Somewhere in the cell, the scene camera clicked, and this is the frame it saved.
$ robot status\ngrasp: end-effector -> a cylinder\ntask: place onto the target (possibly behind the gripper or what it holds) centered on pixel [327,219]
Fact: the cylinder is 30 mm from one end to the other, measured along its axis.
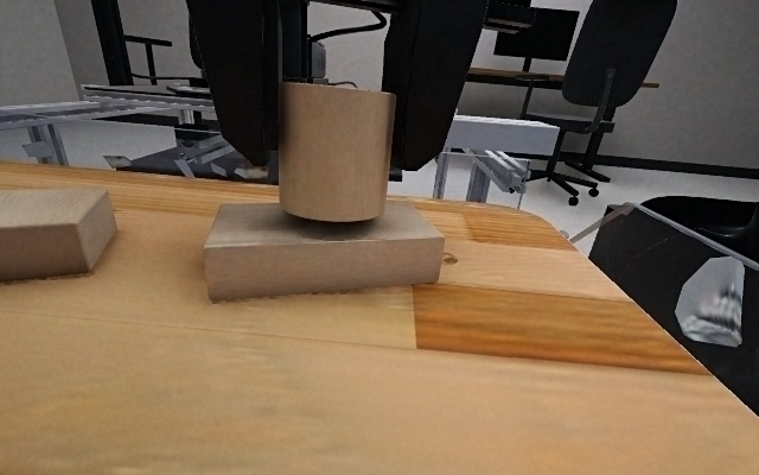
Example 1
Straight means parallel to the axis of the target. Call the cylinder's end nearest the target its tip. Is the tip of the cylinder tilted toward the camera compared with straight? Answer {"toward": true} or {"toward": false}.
{"toward": true}
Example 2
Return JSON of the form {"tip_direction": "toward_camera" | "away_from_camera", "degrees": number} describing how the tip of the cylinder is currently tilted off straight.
{"tip_direction": "toward_camera", "degrees": 4}
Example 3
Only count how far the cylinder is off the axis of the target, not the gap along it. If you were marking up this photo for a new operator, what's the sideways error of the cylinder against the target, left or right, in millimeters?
Right, 1.5 mm
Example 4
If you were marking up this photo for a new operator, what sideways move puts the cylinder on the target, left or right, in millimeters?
Left, 1.5 mm
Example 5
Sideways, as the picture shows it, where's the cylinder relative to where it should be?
Too far right
